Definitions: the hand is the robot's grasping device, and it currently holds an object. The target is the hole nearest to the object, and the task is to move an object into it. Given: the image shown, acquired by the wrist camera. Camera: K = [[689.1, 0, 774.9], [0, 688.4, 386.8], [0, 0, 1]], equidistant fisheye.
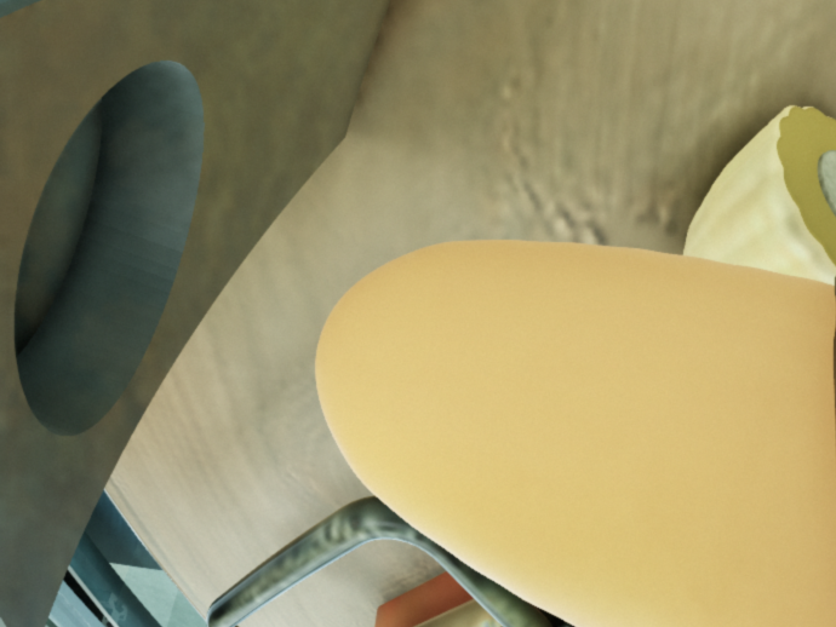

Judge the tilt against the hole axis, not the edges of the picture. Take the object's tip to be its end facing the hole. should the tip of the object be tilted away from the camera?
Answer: no
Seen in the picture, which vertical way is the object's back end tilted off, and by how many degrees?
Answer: Down, 2°
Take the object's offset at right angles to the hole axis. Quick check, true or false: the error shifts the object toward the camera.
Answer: False
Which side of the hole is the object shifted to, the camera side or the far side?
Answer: The far side, 0.6 mm.
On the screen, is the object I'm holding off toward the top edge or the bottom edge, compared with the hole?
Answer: bottom
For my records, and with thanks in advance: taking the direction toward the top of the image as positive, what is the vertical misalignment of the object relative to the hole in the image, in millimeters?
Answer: -0.9 mm
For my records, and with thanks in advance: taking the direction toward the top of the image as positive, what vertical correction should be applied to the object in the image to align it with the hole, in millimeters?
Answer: +0.9 mm
